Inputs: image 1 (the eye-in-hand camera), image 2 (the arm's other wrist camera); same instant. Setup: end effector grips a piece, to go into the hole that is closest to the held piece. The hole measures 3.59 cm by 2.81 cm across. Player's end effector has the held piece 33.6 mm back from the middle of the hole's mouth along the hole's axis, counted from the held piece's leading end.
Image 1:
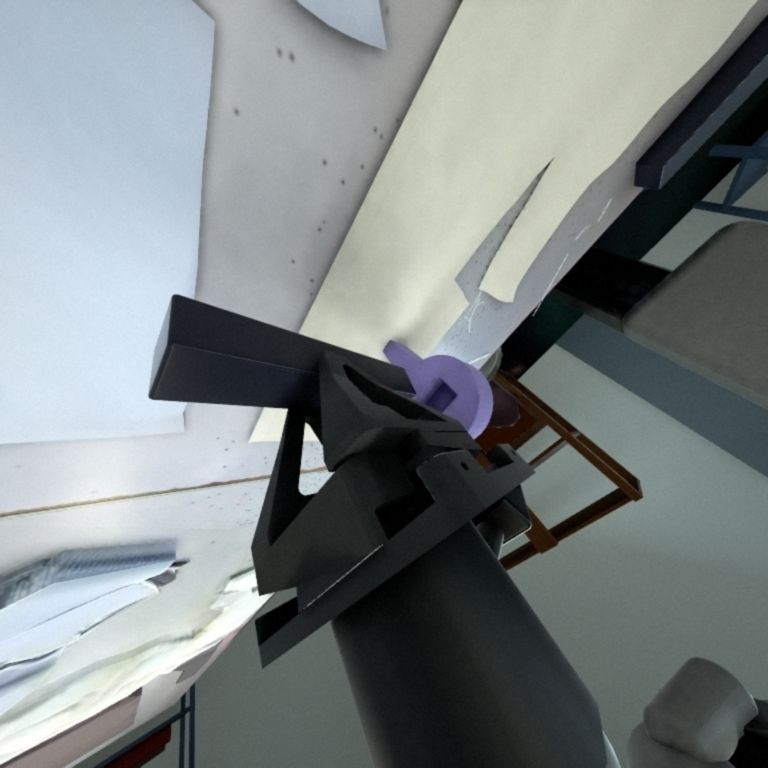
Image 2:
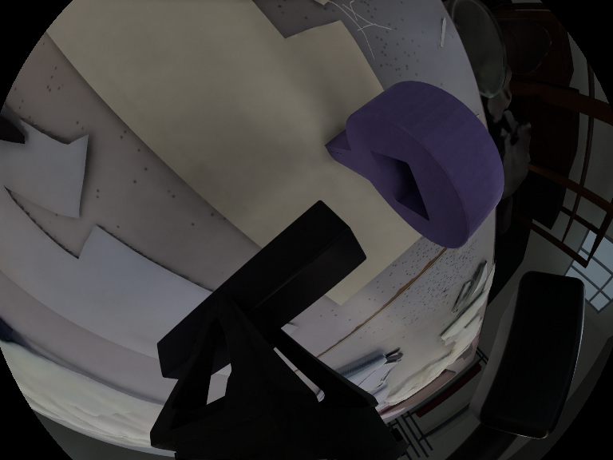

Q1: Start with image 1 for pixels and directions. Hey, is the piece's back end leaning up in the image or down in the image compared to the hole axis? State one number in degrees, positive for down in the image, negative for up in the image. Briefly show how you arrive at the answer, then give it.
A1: Leading end at [395, 392]
50 mm back along its center line: [350, 383]
If it were straight, that would be at [347, 382]
The difference has a component of 0.0 px up in the image
At about 1.47 px/mm, that's 0.0 / 1.47 = 0.0 mm
Its back end leans asin(0.0 / 50) = 0° that way
So: 0

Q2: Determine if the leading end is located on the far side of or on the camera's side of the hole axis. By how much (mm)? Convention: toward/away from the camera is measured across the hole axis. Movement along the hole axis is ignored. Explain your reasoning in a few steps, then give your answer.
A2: Image 1: leading end at [395, 392], hole at [434, 399]
Image 2: leading end at [345, 229], hole at [401, 185]
Let g be the gap along the axis, d the offset away from image 1's camera, and s the offset downward in image 1
s ≈ -0.3 mm
In image 1 it looks 31.6 mm out along the axis: 0.54 g + 0.84 d = 31.6
In image 2 it looks 37.1 mm out along the axis: 0.93 g + 0.36 d + 0.04 s = 37.1
Solving: g = 33.7 mm, d = 15.9 mm
So: far side, 15.9 mm

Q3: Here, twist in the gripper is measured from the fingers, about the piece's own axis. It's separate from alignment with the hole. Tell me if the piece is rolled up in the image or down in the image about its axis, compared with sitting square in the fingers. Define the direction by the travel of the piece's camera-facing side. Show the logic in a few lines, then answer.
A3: Across its leading end, its midline runs from [390, 379] to [401, 405]
Square in the fingers, that would run from [387, 381] to [404, 403]
So it's rolled about 13° down in the image
So: down

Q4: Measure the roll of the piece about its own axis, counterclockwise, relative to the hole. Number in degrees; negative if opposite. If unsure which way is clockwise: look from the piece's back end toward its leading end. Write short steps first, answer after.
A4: Across its leading end, its midline runs from [390, 379] to [401, 405]
Matched to the hole, that would run from [387, 381] to [404, 403]
So it's rolled about 15° clockwise
So: -15

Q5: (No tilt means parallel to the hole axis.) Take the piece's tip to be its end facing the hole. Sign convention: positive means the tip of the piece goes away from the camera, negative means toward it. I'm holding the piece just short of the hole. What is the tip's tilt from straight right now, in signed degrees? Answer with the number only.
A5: 3
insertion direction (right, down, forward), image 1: [0.69, 0.15, 0.71]
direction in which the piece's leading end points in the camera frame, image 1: [0.65, 0.14, 0.74]
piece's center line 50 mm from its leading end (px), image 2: [274, 289]
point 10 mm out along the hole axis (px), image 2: [386, 198]
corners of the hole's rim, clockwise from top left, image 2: [369, 150], [408, 163], [430, 222], [396, 200]
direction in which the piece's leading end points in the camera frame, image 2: [0.76, -0.65, -0.02]
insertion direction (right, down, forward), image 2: [0.76, -0.65, -0.08]
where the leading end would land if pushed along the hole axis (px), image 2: [391, 189]
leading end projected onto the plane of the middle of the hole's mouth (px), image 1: [419, 396]
